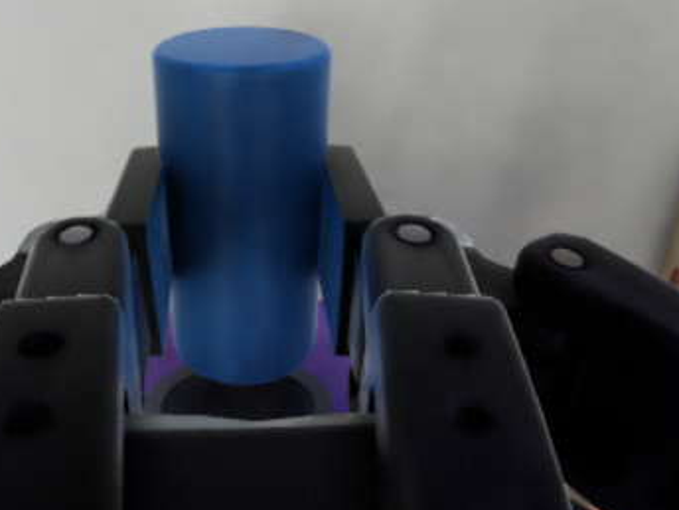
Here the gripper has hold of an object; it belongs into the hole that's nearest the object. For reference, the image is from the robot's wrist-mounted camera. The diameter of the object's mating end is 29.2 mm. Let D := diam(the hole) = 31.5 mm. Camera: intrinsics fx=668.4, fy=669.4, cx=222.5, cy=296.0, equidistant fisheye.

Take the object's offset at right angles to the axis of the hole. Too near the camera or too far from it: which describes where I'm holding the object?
Too far from it.
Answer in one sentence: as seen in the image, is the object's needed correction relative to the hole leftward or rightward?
Its needed correction is leftward.
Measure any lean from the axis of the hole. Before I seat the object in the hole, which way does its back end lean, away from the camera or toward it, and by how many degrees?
Toward the camera, by 12 degrees.
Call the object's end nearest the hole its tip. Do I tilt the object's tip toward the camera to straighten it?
Yes.
